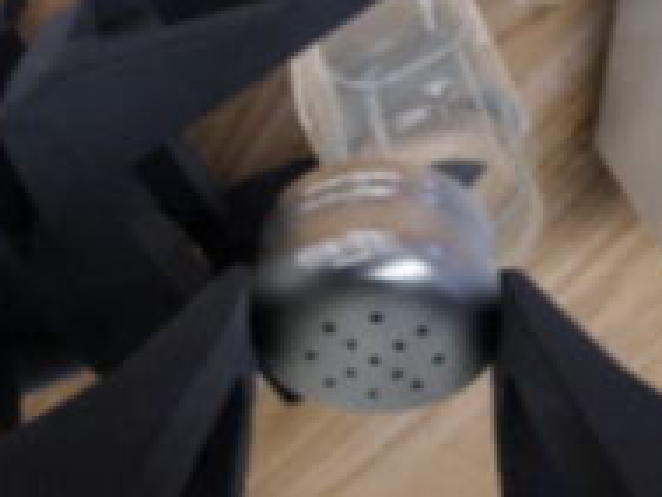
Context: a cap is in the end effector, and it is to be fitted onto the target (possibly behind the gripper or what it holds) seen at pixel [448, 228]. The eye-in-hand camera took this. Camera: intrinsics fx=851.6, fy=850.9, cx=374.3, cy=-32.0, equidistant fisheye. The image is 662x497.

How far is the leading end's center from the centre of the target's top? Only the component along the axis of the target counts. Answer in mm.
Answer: 5.6 mm
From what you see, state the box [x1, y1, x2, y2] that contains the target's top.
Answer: [351, 146, 543, 300]
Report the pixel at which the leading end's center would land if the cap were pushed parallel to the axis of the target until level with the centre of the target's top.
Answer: [373, 224]
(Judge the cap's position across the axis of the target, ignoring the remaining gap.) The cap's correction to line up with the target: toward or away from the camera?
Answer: Away
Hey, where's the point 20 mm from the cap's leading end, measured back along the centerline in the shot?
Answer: [375, 353]
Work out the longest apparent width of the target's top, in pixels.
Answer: 196 px
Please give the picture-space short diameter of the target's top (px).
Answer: 151 px
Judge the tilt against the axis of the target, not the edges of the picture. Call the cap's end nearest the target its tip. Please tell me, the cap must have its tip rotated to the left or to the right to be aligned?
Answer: To the left.
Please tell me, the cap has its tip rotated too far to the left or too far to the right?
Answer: Too far to the right.
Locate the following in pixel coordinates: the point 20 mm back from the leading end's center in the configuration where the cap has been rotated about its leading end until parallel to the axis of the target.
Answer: [394, 341]
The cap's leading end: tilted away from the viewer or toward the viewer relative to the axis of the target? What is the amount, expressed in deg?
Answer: Toward, 5 degrees
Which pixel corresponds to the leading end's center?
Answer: [377, 246]
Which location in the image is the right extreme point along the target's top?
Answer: [544, 203]
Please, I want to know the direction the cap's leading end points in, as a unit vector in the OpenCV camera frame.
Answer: [0.01, -0.43, 0.90]
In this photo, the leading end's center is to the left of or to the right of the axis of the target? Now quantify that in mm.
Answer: Left, 10.9 mm
